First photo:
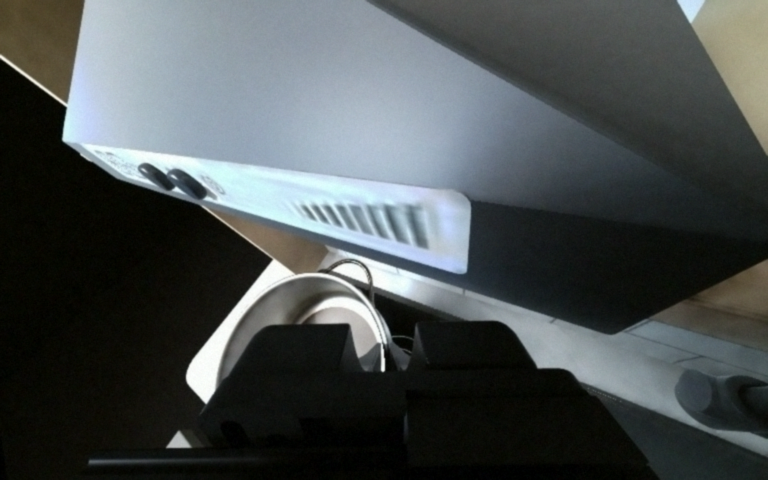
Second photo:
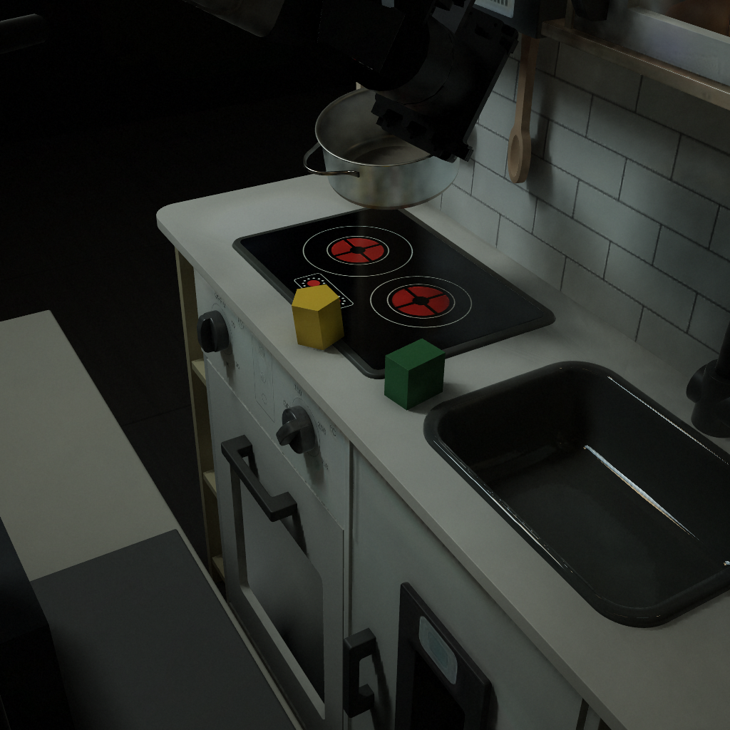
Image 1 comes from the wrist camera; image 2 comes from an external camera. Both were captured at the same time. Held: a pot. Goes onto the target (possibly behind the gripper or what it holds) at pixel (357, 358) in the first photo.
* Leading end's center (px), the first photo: (330, 358)
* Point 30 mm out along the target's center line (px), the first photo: (348, 354)
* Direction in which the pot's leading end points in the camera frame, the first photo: [0.21, 0.39, 0.90]
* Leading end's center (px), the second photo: (393, 174)
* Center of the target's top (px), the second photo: (383, 275)
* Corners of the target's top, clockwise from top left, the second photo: (237, 240), (389, 203), (548, 314), (375, 371)
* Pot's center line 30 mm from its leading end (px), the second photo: (391, 144)
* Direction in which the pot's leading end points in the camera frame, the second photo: [0.09, 0.69, 0.72]
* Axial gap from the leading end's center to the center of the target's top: 110.8 mm
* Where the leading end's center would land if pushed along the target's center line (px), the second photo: (389, 288)
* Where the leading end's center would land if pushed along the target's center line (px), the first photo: (370, 374)
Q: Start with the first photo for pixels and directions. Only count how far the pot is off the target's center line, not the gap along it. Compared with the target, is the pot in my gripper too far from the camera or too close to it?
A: It's too close to the camera.
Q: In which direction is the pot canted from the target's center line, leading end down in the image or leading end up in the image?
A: Up
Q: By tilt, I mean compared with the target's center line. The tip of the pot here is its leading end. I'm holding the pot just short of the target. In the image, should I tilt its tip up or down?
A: Down
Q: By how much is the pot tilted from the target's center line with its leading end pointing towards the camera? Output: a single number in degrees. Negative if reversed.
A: -7
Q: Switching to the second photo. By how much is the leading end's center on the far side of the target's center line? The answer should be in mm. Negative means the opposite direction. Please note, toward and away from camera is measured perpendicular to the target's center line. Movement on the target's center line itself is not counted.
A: -24.7
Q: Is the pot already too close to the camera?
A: Yes
